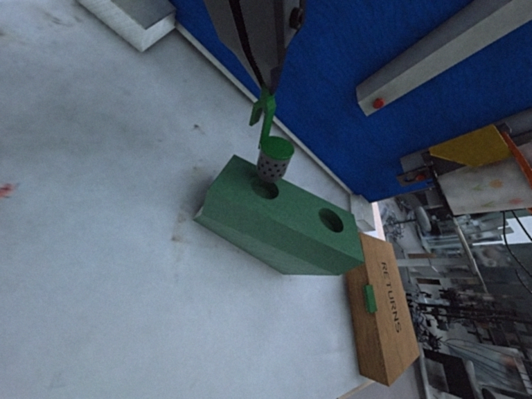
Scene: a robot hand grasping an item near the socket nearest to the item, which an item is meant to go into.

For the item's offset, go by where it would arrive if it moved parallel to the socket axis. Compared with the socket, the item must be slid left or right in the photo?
Right
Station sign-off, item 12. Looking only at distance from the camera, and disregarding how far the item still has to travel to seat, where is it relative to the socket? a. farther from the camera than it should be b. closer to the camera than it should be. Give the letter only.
a
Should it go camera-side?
Yes.
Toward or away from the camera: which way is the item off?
Away from the camera
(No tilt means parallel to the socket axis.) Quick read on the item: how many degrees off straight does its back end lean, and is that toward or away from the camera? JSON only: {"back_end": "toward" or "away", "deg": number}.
{"back_end": "toward", "deg": 9}
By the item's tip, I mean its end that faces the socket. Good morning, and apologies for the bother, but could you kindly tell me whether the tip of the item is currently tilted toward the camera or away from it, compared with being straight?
Away
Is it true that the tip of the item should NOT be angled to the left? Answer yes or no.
no
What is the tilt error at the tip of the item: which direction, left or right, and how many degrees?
Right, 9°
